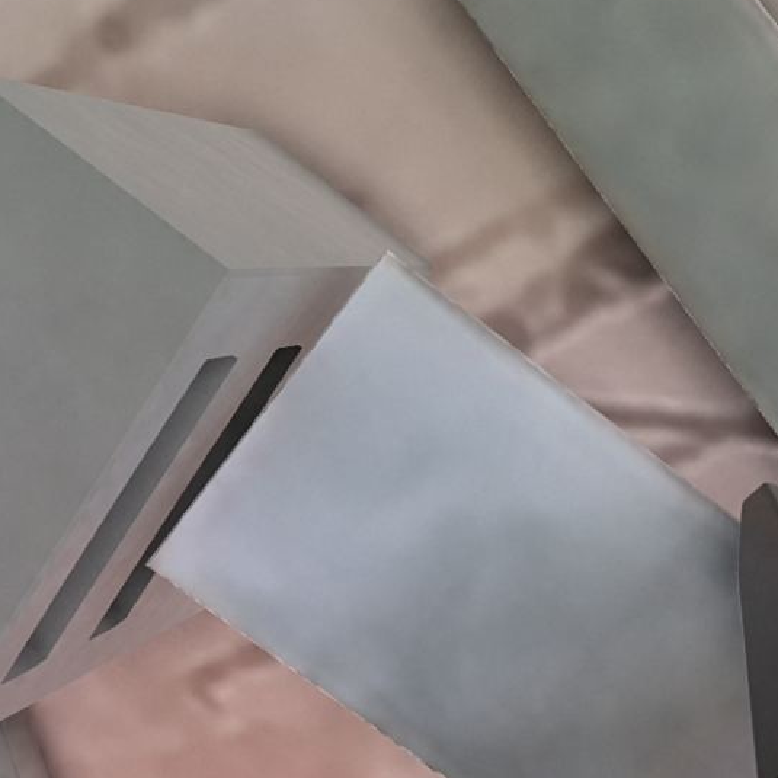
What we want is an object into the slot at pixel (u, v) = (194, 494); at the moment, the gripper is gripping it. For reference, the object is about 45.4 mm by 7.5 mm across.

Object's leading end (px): (270, 406)
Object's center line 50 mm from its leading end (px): (616, 660)
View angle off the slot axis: 74.6 degrees
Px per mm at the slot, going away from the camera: 2.2
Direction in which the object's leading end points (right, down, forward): [-0.80, -0.59, -0.04]
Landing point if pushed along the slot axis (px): (238, 381)
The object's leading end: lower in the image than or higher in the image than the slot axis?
Higher
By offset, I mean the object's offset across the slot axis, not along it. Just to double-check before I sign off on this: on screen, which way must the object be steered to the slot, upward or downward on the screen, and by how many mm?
Downward, 14 mm
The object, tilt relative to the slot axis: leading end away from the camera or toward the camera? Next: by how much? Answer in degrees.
Toward, 0.7 degrees
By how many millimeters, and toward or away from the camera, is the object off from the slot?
16 mm toward the camera.
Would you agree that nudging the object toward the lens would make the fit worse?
Yes
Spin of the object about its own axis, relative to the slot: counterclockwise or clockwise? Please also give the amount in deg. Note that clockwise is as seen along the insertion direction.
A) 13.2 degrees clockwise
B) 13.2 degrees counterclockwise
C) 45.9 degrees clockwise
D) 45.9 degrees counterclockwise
A
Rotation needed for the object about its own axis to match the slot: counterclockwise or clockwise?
Counterclockwise
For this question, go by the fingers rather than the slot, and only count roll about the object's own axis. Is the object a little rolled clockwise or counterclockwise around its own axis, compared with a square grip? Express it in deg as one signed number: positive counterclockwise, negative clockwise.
-28.1
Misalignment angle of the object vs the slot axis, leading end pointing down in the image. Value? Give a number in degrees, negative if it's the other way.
+0.8
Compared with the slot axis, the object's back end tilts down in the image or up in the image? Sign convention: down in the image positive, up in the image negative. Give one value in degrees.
-0.8
